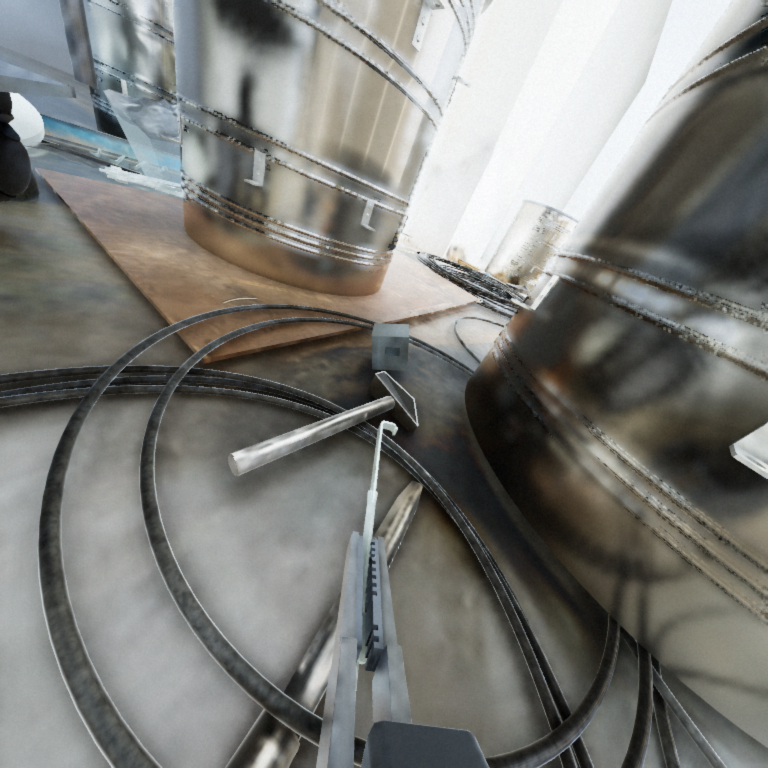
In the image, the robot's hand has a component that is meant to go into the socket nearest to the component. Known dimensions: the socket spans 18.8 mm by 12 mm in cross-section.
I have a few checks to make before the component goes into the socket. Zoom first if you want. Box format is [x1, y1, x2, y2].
[320, 310, 510, 500]
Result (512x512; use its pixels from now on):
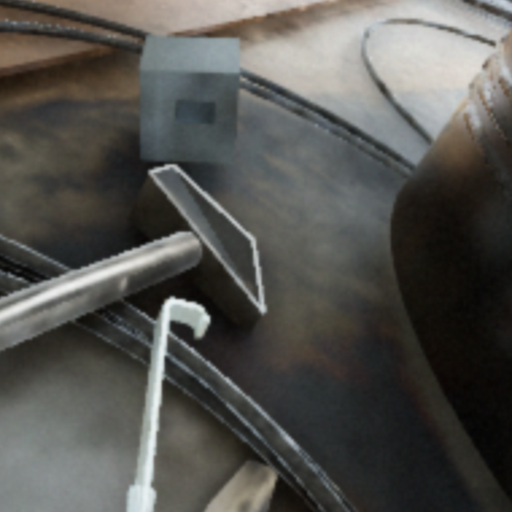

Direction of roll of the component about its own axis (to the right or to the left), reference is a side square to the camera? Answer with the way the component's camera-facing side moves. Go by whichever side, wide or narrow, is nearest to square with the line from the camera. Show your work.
Across its leading end, its midline runs from [164, 303] to [201, 314]
Square to the camera, that would run from [164, 307] to [202, 310]
So it's rolled about 15° to the right
Answer: right

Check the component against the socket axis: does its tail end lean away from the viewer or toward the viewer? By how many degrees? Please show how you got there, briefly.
If it were straight, the component would be seen about 43° from end-on
It's seen about 47° from end-on
Its tail end leans 47 - 43 = 4° away from the viewer, so its leading end points toward the viewer
Answer: away, 4 degrees

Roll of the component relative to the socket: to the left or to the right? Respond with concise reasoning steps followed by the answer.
Across its leading end, its midline runs from [164, 303] to [201, 314]
Matched to the socket, that would run from [164, 307] to [202, 310]
So it's rolled about 18° to the right
Answer: right

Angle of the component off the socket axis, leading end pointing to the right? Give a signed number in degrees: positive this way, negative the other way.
1

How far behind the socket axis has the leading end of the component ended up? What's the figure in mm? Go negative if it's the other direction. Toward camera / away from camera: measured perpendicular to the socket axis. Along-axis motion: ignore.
-1.8

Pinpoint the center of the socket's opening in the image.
[194, 112]

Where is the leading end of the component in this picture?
[183, 309]

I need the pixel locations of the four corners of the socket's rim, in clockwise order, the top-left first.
[174, 100], [215, 101], [214, 124], [174, 123]

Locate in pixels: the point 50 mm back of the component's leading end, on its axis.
[171, 450]

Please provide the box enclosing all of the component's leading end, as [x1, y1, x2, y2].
[160, 295, 206, 322]

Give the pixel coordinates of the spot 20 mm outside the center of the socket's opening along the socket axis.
[193, 133]

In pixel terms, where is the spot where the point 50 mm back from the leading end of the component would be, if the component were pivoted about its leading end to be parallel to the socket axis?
[174, 443]

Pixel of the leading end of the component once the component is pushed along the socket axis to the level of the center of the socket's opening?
[196, 109]
